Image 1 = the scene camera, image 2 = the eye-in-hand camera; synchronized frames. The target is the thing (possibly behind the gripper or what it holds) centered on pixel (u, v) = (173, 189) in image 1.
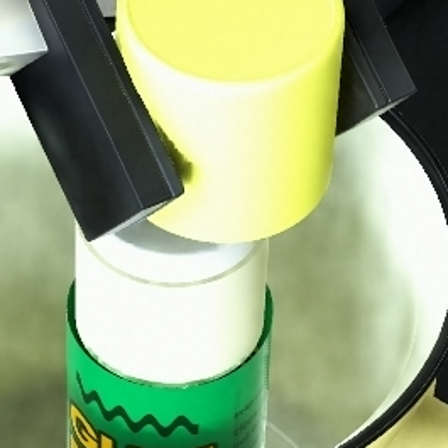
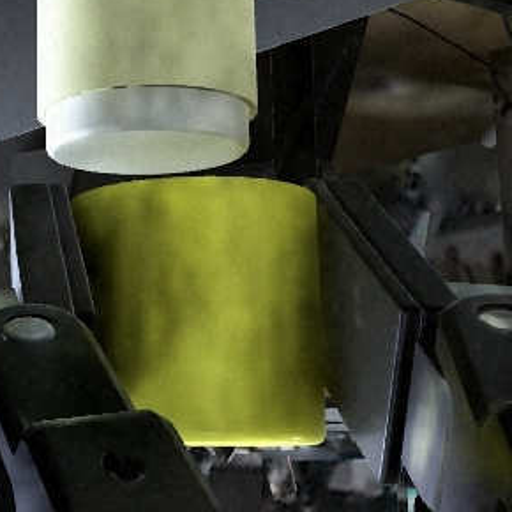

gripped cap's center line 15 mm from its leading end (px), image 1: (226, 84)
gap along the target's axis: 5.2 mm
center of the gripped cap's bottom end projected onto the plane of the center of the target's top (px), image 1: (221, 186)
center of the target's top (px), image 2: (146, 154)
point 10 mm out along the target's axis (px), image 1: (174, 139)
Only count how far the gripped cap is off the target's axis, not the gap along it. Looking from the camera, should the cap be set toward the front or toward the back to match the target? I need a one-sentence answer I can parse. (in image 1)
It should be set toward the front.
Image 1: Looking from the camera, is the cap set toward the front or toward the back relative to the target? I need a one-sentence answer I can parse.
It is set toward the back.
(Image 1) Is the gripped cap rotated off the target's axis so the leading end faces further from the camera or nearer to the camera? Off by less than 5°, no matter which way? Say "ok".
ok
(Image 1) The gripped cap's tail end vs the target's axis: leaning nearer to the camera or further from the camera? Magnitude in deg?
0°
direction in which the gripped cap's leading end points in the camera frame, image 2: [0.01, -0.98, 0.20]
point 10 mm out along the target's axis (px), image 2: (147, 234)
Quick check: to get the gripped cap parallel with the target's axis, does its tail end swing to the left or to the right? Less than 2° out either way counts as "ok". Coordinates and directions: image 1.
ok
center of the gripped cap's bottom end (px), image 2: (190, 201)
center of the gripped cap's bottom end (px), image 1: (222, 160)
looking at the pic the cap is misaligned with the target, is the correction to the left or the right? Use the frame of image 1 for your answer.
to the left
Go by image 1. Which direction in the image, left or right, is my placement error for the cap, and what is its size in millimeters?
Right, 6.5 mm
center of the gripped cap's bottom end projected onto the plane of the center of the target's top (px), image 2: (189, 161)
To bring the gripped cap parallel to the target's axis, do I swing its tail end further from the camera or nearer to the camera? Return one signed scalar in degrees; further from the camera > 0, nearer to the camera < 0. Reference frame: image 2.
0
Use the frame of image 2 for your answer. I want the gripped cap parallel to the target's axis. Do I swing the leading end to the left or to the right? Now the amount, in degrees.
1° right
